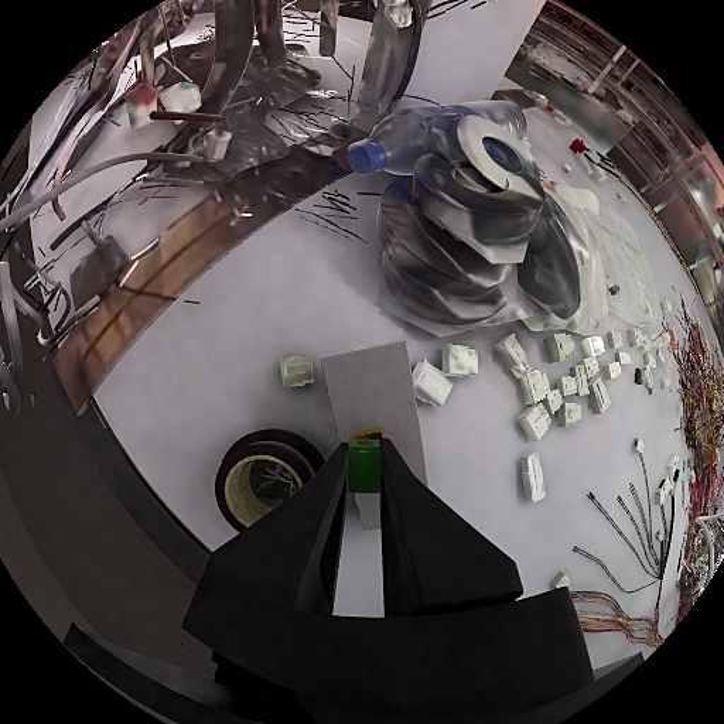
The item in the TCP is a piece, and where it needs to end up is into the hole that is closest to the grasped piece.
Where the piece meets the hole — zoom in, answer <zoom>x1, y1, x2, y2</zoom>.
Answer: <zoom>260, 370, 410, 520</zoom>
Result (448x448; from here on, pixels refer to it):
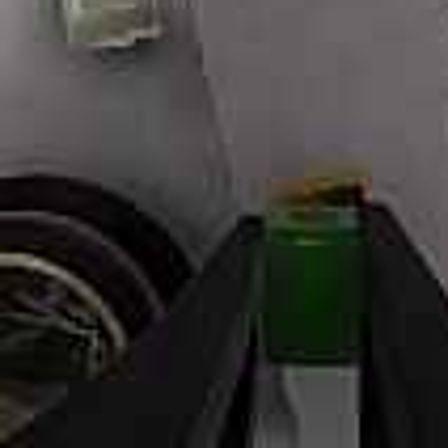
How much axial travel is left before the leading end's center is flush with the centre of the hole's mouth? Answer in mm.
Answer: 9.4 mm
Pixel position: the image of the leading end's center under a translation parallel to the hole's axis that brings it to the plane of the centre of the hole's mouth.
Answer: [309, 241]
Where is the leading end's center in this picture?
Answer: [311, 270]
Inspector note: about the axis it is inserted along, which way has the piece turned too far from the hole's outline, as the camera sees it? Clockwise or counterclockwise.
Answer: clockwise
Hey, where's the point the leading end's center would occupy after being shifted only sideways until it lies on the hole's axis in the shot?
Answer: [335, 283]
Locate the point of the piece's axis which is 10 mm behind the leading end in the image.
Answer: [310, 305]
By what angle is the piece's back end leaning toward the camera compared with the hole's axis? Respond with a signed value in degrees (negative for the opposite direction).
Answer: 1
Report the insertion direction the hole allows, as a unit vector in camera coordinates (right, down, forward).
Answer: [-0.03, -0.16, 0.99]
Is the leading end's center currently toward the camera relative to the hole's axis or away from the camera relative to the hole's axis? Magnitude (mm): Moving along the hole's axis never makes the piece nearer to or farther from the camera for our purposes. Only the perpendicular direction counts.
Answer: Toward, 2.6 mm
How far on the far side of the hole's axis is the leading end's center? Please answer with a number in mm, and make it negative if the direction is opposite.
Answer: -2.6
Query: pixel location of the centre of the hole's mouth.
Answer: [331, 253]
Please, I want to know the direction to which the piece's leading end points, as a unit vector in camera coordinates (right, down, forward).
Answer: [0.03, -0.14, 0.99]
